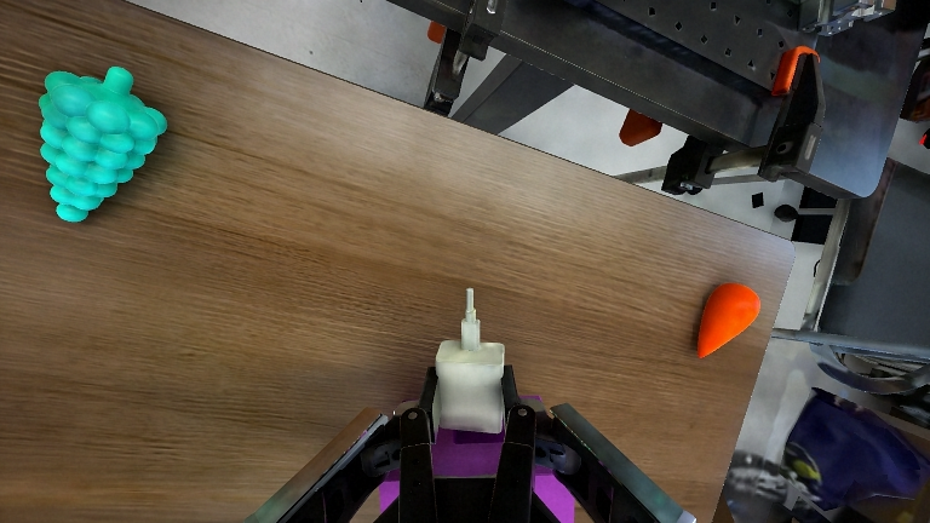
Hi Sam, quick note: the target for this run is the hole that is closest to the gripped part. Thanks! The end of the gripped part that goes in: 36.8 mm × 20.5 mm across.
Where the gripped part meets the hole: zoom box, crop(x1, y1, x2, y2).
crop(350, 240, 600, 490)
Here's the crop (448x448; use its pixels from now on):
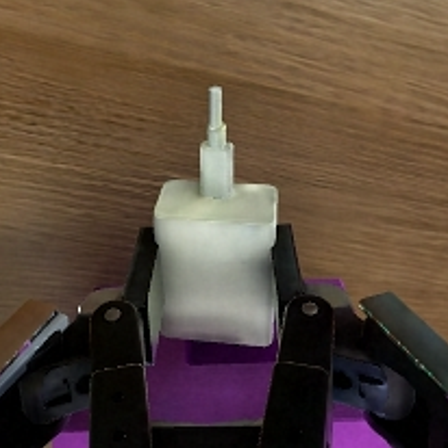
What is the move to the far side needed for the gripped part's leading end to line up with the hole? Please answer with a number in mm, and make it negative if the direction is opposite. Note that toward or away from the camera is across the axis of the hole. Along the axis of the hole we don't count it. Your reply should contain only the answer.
2
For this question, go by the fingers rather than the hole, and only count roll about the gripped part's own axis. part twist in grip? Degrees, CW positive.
+6°
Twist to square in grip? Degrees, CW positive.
-6°
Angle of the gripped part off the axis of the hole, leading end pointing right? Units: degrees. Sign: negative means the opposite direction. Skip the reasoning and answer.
0
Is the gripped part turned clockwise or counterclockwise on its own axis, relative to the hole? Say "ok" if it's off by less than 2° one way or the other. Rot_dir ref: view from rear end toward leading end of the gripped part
Clockwise
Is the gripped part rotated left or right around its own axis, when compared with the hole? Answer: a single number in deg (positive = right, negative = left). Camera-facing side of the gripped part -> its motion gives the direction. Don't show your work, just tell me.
-10
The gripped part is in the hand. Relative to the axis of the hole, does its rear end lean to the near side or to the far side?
Near side
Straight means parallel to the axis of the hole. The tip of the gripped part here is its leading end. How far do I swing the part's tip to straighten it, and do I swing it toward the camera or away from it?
13°, toward the camera
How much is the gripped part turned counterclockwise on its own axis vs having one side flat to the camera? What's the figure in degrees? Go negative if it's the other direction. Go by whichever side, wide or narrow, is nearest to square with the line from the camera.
-8
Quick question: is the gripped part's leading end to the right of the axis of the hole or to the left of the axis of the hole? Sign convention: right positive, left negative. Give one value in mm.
-7
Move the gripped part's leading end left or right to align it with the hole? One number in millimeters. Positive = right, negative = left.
7
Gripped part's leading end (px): (219,338)
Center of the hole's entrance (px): (239,342)
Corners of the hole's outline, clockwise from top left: (184,325), (289,322), (299,361), (184,365)
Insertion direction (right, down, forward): [0.02, 0.99, 0.14]
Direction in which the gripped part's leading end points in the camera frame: [0.02, 0.93, 0.36]
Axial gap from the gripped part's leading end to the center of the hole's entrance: 3 mm
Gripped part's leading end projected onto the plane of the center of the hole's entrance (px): (219,346)
